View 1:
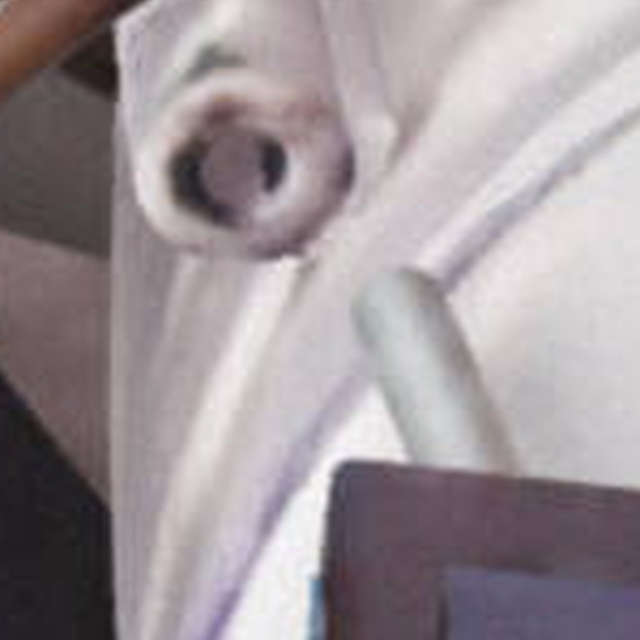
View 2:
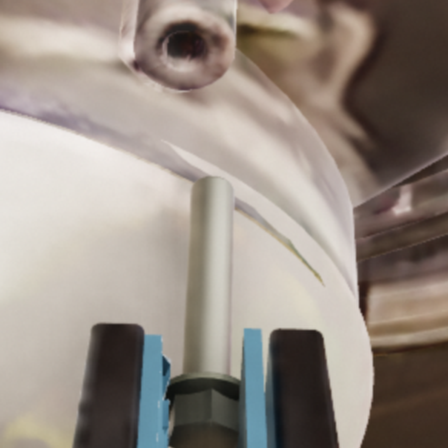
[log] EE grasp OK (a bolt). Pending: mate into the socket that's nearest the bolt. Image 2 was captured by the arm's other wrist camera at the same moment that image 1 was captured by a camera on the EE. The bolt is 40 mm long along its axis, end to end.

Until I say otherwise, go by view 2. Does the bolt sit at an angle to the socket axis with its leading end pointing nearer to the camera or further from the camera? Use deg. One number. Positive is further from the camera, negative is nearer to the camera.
-7

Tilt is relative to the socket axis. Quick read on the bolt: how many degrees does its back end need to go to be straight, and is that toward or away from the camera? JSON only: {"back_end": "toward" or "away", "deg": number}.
{"back_end": "toward", "deg": 7}

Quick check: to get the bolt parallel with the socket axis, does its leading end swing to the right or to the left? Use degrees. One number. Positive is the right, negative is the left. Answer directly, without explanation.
2

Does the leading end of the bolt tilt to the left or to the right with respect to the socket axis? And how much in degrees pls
2° left

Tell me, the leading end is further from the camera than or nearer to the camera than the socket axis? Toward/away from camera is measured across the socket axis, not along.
Further

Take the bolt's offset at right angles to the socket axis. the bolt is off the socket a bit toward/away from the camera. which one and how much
away, 6 mm

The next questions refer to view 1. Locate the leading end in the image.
(395, 301)

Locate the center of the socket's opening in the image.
(246, 177)

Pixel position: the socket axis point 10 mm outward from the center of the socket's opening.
(259, 261)

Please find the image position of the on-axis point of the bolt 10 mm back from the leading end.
(436, 396)

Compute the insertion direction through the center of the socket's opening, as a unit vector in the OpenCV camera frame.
[-0.15, -0.55, 0.82]

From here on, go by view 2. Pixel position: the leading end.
(212, 187)

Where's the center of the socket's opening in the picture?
(183, 51)

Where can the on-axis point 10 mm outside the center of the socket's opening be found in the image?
(179, 93)

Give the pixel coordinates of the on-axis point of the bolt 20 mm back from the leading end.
(208, 305)

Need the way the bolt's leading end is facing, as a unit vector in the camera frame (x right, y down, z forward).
[0.02, -0.77, 0.63]

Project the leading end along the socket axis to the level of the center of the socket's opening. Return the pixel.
(219, 89)

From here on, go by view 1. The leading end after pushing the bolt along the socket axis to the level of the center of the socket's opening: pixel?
(353, 112)

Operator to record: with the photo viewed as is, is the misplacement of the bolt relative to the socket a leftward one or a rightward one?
Rightward

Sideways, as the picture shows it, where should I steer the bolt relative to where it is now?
Further left
